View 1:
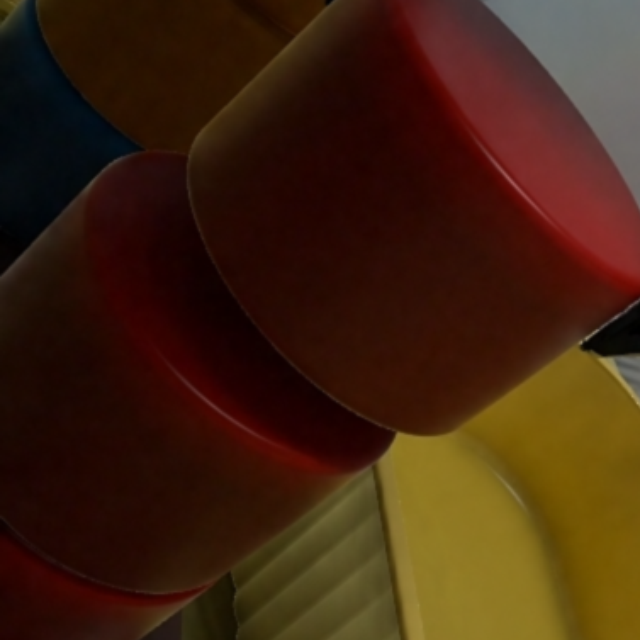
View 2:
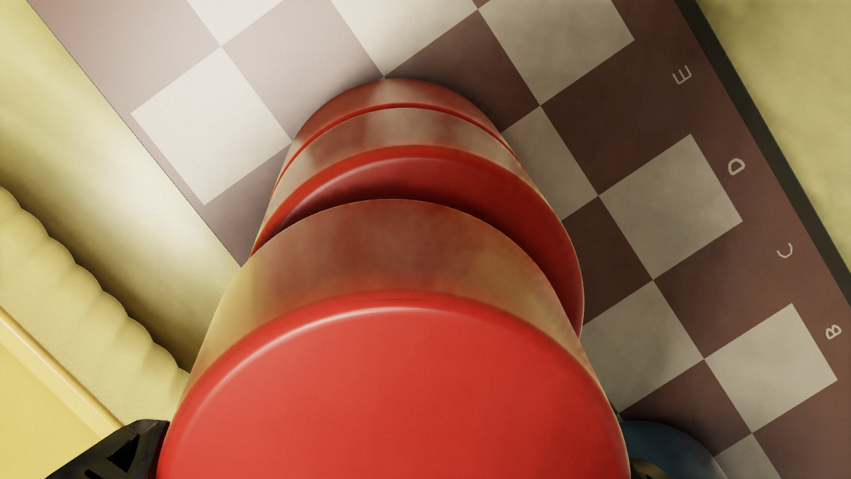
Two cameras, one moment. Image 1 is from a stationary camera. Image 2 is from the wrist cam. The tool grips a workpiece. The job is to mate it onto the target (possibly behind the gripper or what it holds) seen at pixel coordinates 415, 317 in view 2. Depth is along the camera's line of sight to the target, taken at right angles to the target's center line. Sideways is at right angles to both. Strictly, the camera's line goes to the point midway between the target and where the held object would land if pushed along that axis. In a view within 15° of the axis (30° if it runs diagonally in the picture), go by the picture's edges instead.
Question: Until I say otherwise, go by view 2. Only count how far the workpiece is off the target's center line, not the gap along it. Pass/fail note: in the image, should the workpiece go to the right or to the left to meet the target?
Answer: To the right

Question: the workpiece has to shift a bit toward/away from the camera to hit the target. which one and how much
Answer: toward, 4.4 mm
